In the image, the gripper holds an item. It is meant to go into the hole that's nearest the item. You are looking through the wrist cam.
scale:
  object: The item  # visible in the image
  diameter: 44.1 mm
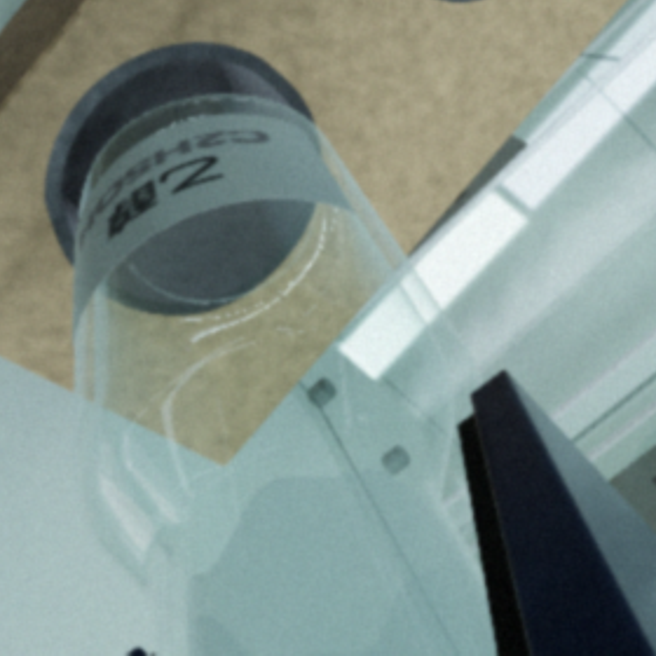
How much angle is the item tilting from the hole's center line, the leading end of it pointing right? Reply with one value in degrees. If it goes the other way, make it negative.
10.7

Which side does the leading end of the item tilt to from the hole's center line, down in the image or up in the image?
Up

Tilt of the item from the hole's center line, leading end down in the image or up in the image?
Up

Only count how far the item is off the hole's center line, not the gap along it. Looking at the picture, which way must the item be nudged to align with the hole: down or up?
Up
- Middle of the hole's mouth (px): (194, 189)
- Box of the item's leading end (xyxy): [80, 91, 342, 320]
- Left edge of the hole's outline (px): (62, 209)
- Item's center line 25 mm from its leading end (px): (243, 307)
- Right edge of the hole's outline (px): (311, 171)
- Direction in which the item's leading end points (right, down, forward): [-0.21, -0.52, 0.83]
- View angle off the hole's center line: 27.0 degrees
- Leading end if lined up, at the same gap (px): (214, 211)
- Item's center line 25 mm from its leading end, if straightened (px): (276, 283)
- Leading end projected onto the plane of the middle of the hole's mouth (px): (196, 193)
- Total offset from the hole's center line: 0.8 mm
